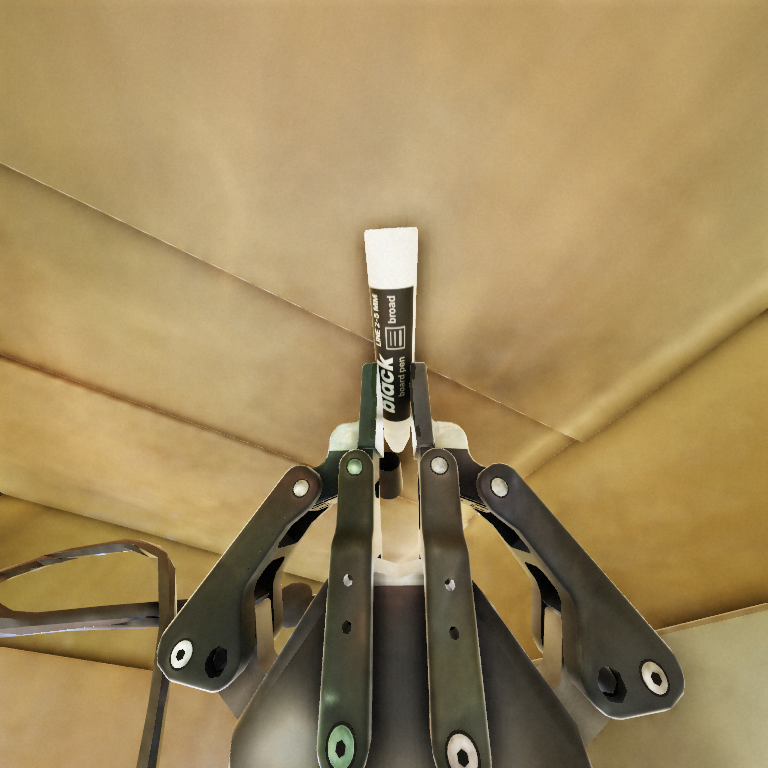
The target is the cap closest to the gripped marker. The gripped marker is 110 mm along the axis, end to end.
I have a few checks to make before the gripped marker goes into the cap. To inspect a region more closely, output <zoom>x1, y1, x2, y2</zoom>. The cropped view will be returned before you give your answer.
<zoom>340, 350, 470, 480</zoom>
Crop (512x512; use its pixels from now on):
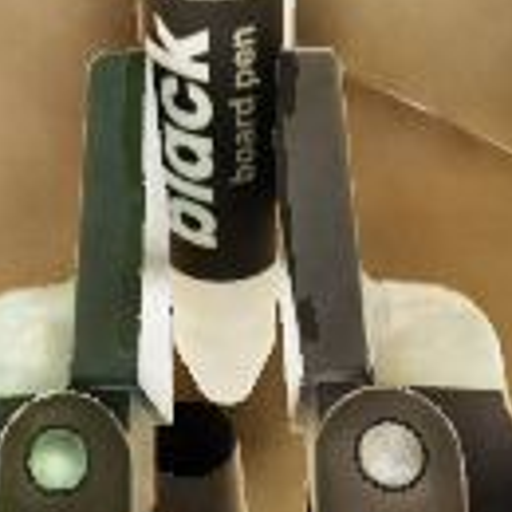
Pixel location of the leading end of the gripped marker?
[225, 382]
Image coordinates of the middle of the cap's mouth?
[187, 438]
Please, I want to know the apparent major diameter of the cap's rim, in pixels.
96 px
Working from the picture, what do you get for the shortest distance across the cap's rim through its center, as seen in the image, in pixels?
75 px
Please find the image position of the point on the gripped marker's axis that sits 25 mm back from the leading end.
[222, 258]
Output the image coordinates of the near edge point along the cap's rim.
[187, 478]
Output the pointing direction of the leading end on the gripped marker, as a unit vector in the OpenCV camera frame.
[0.05, 0.83, 0.56]
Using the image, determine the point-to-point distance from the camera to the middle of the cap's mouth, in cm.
15.2 cm
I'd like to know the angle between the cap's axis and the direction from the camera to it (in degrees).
42°
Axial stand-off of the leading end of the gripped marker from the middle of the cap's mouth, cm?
0.82 cm
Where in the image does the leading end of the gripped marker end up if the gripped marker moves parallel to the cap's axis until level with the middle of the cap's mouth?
[226, 420]
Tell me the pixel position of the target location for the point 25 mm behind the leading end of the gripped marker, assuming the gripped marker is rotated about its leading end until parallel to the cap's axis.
[225, 251]
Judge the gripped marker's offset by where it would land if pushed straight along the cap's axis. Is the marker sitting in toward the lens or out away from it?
out
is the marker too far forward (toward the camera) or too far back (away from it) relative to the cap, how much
too far back, 3.5 mm
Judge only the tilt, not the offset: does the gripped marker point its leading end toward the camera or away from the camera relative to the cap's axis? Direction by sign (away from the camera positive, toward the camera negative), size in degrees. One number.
4
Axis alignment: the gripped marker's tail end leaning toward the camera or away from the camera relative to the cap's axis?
toward
